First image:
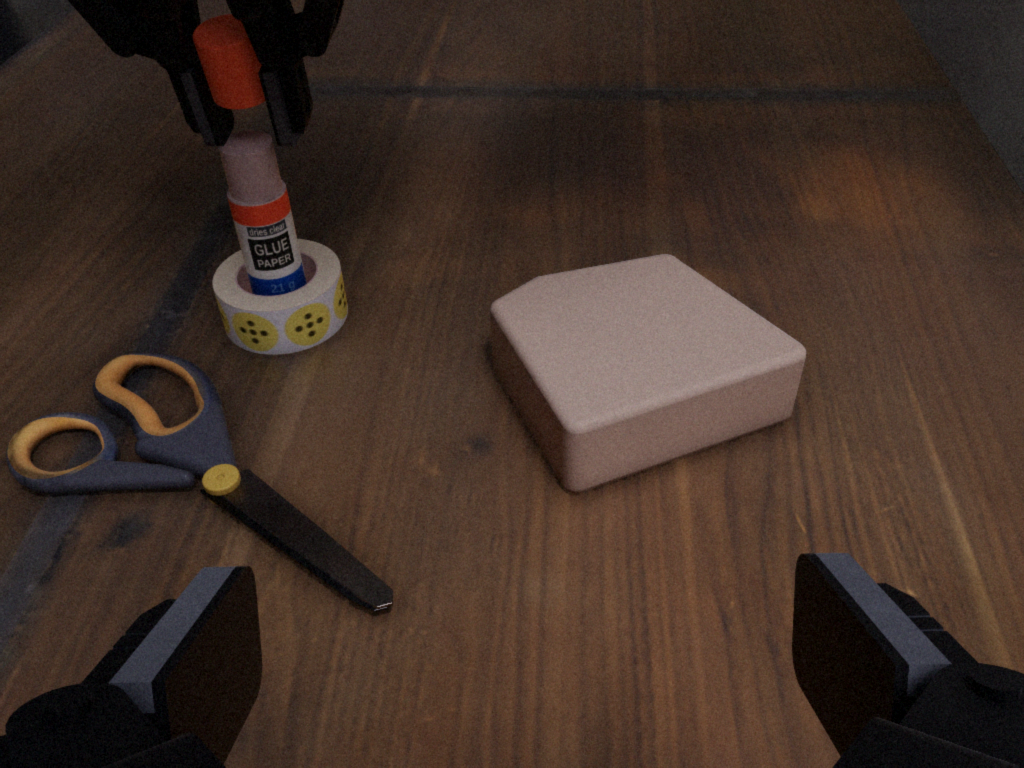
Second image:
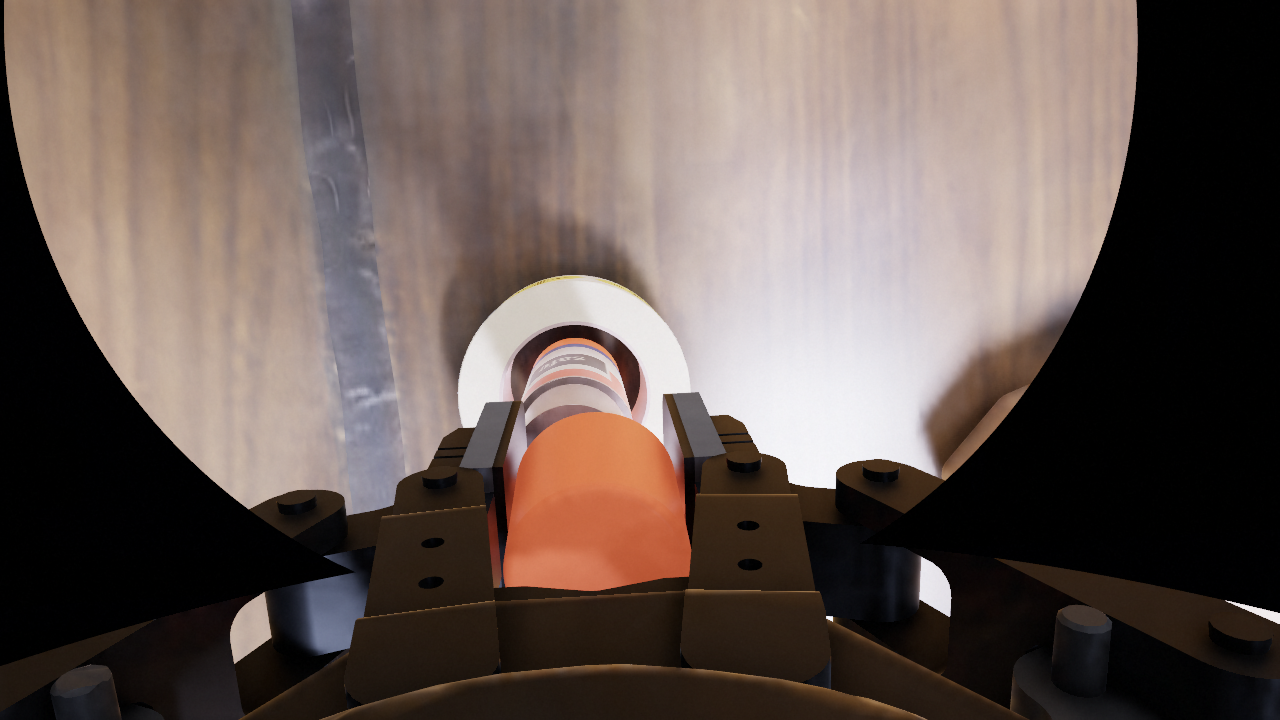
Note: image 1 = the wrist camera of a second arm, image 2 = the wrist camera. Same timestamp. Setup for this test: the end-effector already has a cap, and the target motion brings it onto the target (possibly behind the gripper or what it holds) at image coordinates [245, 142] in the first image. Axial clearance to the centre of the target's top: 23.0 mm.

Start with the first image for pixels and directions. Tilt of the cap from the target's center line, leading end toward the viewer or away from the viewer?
away
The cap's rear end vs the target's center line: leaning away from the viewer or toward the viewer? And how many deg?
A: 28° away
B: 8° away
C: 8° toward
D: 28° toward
C
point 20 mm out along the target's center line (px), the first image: (235, 99)
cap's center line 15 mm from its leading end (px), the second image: (597, 528)
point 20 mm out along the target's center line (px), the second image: (572, 494)
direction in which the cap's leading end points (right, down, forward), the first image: [0.05, 0.63, 0.77]
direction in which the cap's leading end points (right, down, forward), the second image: [-0.06, -0.29, 0.95]
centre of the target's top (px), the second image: (573, 464)
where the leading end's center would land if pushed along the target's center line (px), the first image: (255, 140)
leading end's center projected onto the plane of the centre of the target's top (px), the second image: (594, 453)
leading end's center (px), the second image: (596, 486)
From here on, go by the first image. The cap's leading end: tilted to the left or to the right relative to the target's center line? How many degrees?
4° right
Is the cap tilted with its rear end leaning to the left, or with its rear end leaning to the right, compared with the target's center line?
left
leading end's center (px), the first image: (244, 91)
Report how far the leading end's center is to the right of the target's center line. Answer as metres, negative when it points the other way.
+0.0046
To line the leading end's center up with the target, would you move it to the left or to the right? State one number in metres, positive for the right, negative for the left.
-0.0046
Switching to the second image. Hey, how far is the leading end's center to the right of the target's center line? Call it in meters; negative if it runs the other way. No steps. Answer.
+0.0041
